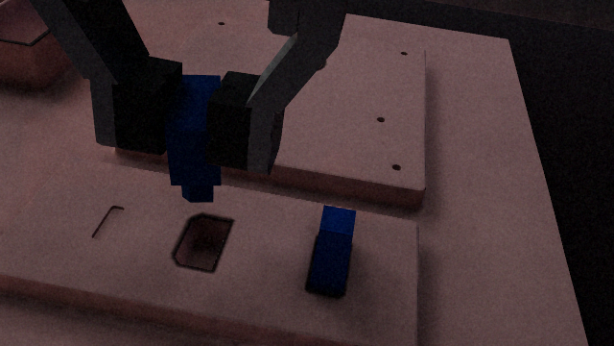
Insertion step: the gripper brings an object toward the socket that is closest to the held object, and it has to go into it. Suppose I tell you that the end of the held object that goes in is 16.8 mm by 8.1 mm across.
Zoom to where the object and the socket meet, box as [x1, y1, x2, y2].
[100, 0, 390, 290]
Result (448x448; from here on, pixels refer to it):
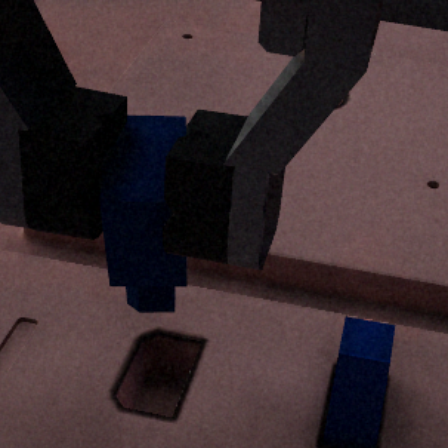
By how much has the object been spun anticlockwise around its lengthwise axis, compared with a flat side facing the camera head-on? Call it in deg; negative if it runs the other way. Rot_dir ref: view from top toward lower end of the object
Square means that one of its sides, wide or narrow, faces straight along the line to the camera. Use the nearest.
-4.1
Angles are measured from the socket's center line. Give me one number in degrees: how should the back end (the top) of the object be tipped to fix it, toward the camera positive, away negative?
-5.3°
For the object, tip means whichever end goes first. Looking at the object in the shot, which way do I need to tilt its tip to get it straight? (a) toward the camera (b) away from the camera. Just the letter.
a
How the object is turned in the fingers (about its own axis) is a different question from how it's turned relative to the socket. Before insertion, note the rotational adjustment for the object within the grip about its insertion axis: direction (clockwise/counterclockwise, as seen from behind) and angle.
Clockwise, 14.8°
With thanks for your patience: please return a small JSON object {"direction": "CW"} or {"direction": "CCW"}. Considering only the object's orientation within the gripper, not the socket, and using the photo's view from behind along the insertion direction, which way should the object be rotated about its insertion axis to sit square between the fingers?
{"direction": "CW"}
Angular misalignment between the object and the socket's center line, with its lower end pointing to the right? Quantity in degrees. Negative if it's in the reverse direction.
0.7
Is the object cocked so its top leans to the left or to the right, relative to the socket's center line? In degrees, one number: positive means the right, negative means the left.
-0.7
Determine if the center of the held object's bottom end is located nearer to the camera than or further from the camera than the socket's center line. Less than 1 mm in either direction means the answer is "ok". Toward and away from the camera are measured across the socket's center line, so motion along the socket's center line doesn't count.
ok
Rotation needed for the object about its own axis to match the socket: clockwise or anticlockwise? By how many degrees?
clockwise, 15.6°
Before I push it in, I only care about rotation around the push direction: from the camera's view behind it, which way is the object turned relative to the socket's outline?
Counterclockwise
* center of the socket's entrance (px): (158, 371)
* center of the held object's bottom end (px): (152, 276)
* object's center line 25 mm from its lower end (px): (146, 158)
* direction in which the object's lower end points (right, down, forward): [-0.10, 0.71, 0.70]
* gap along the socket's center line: 22.9 mm
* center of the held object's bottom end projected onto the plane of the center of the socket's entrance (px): (155, 370)
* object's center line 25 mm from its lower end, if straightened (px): (148, 150)
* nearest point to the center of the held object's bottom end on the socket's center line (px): (155, 276)
